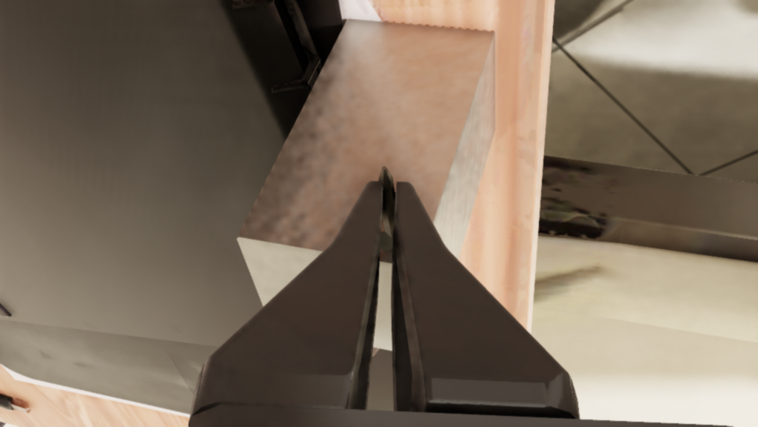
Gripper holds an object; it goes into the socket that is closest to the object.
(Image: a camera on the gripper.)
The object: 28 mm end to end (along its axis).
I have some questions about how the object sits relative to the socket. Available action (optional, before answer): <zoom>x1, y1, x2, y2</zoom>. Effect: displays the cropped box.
<zoom>330, 100, 500, 270</zoom>
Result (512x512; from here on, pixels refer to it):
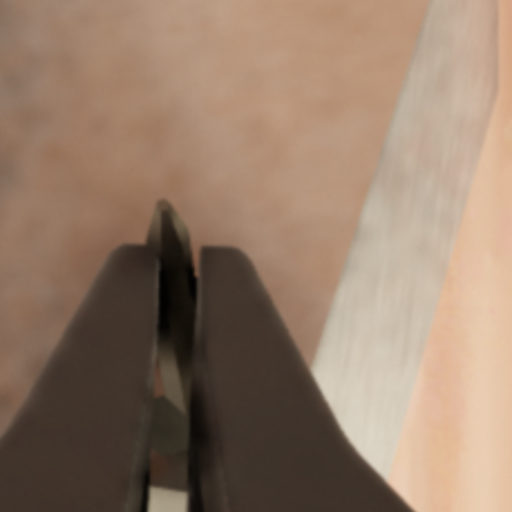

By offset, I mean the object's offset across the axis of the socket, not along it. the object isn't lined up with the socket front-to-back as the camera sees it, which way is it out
back, away from the camera

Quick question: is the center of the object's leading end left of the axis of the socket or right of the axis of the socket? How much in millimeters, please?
Right, 1.9 mm

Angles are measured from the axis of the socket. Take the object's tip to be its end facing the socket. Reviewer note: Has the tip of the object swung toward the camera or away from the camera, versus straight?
The tip has swung 13° away from the camera.

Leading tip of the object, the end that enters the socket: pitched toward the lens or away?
Away

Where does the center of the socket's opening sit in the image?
[173, 422]

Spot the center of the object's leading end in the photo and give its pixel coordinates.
[194, 389]

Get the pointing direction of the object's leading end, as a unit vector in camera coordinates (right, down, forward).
[0.09, 0.46, 0.88]

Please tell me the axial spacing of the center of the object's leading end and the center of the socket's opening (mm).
1.5 mm

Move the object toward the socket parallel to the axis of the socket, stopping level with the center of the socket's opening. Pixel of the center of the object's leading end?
[195, 402]
